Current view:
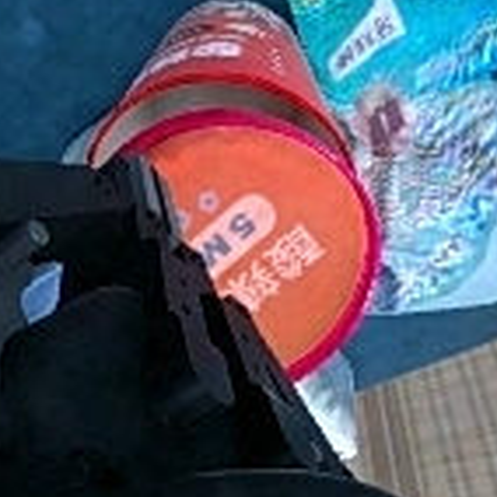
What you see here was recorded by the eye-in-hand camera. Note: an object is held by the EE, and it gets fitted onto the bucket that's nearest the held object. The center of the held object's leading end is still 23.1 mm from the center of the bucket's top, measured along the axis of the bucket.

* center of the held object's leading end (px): (221, 259)
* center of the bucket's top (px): (217, 206)
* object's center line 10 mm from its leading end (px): (229, 272)
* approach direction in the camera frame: [0.08, -0.62, 0.78]
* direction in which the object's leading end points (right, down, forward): [-0.27, -0.46, 0.85]
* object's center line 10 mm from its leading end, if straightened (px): (220, 277)
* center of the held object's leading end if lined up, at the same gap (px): (214, 242)
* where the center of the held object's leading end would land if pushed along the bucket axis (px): (224, 222)
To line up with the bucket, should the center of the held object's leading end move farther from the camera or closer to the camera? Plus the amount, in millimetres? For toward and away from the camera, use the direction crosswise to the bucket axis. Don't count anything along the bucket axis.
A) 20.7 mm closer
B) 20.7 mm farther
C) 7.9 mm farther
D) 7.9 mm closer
D
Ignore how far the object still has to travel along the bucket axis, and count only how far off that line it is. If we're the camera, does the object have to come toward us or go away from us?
toward us
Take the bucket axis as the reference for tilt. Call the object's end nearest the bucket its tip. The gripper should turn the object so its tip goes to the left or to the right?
So the tip goes to the right.
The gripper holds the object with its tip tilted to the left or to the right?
The tip is tilted to the left.
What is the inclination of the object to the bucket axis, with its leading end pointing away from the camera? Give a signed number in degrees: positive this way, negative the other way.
+11
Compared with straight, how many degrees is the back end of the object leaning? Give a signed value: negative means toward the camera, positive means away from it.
-11°
